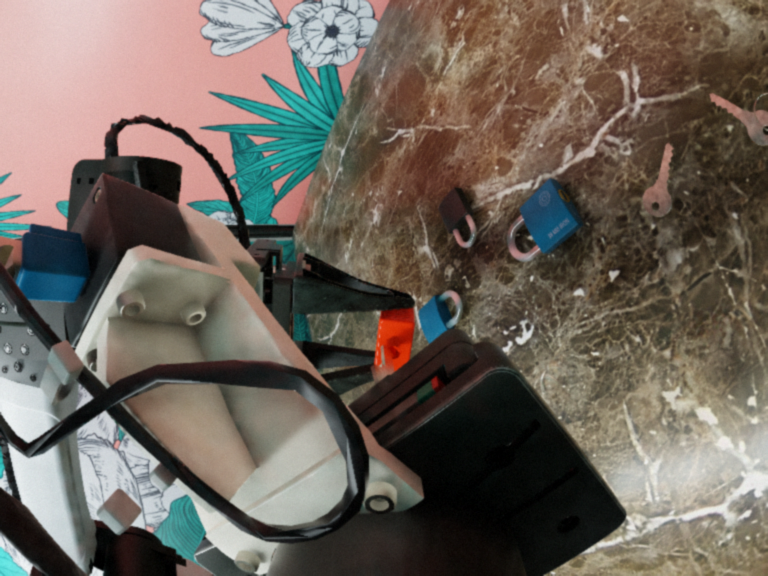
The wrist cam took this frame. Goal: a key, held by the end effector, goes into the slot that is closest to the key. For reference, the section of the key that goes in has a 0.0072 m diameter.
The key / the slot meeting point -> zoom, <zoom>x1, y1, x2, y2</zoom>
<zoom>340, 300, 440, 400</zoom>
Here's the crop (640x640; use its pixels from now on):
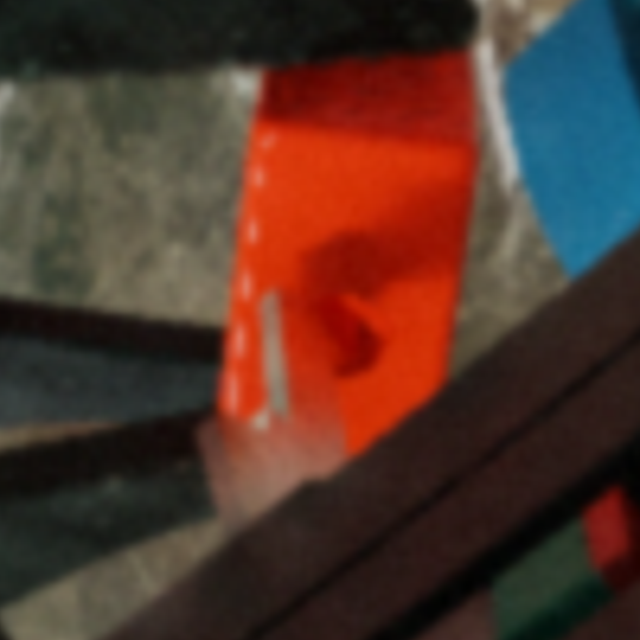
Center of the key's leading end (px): [293, 307]
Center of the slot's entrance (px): [340, 336]
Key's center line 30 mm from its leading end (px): [311, 468]
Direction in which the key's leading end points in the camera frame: [-0.04, -0.25, 0.97]
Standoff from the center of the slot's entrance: 2.3 mm
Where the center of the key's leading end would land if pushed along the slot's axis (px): [294, 296]
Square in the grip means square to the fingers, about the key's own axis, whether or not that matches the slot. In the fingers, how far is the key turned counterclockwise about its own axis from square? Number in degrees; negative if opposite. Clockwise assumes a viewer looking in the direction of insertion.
-1
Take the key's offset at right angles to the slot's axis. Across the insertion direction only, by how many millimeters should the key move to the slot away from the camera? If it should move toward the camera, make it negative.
+3.5 mm
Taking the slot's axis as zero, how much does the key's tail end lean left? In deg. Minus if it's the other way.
-5
